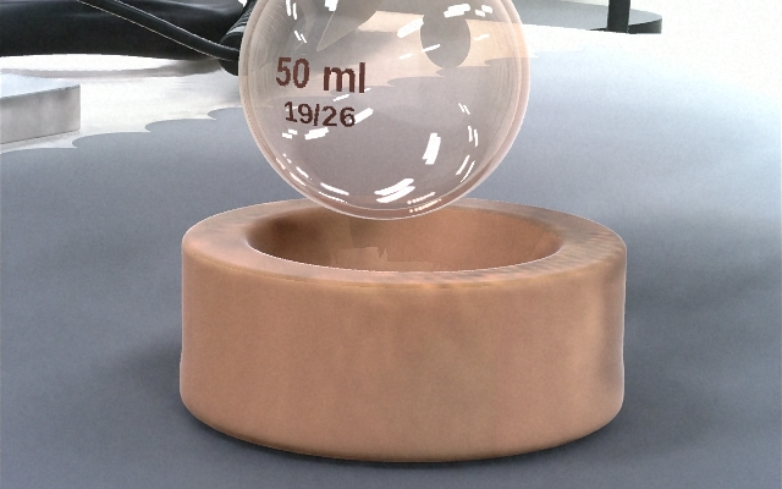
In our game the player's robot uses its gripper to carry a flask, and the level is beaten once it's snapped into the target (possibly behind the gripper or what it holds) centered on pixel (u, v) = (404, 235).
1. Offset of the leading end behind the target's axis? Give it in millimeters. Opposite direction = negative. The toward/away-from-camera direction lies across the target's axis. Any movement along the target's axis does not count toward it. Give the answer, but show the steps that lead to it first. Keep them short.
Leading end at (384, 216), target at (404, 235)
Gap along the axis ≈ 4.5 mm
Pushed straight in, it lands at (383, 241)
Its miss has a component of 6.0 px toward the viewer
Scale that way ≈ 1.18 px/mm
Offset = 6.0 / 1.18 = 5.1 mm
Answer: -5.1
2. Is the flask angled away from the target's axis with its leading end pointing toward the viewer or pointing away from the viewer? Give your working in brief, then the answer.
Leading end at (384, 216)
30 mm back along its center line: (384, 46)
If it were straight, that would be at (386, 45)
The difference has a component of 0.7 px toward the viewer
At about 0.72 px/mm, that's 0.7 / 0.72 = 1.0 mm
Its upper end leans asin(1.0 / 30) = 2° that way, so its leading end points away from the viewer
Answer: away
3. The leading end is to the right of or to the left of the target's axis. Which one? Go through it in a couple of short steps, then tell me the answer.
Leading end at (384, 216), target at (404, 235)
Gap along the axis ≈ 4.5 mm
Pushed straight in, it lands at (383, 241)
Its miss has a component of 20.5 px to the left
Scale that way ≈ 5.64 px/mm
Offset = 20.5 / 5.64 = 3.6 mm
Answer: left
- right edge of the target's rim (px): (563, 237)
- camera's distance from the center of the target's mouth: 39.9 cm
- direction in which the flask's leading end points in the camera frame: [0.00, 0.97, 0.24]
